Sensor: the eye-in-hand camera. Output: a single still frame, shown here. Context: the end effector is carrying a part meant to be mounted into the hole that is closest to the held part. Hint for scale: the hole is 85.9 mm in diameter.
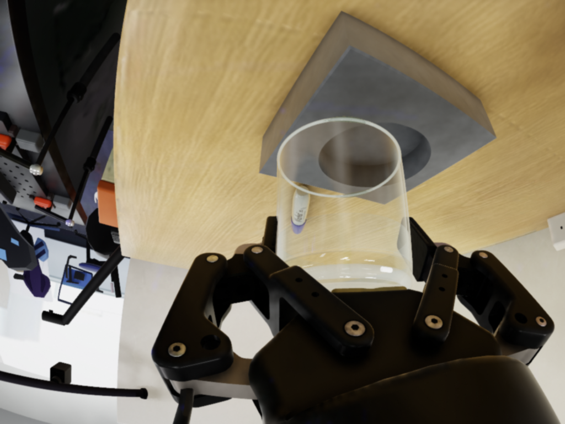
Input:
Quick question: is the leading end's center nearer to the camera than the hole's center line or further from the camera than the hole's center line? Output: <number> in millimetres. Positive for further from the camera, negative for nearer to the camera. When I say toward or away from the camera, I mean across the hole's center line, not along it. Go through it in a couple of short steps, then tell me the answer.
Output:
Leading end at (340, 161), hole at (376, 160)
Gap along the axis ≈ 13.7 mm
Pushed straight in, it lands at (338, 145)
Its miss has a component of 18.5 px nearer to the camera
Scale that way ≈ 0.79 px/mm
Offset = 18.5 / 0.79 = 23.4 mm
So: -23.4
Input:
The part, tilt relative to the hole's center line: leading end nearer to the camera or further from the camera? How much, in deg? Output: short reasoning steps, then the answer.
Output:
Leading end at (340, 161)
50 mm back along its center line: (343, 231)
If it were straight, that would be at (343, 234)
The difference has a component of 2.8 px nearer to the camera
At about 0.56 px/mm, that's 2.8 / 0.56 = 5.0 mm
Its rear end leans asin(5.0 / 50) = 6° that way, so its leading end points further from the camera
So: further, 6°
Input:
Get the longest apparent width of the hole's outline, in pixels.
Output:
113 px
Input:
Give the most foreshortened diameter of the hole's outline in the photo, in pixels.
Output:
64 px
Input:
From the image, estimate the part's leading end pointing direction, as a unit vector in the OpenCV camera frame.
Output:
[0.06, -0.88, 0.47]
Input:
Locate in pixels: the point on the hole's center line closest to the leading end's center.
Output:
(378, 176)
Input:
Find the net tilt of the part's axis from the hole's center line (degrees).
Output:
6°
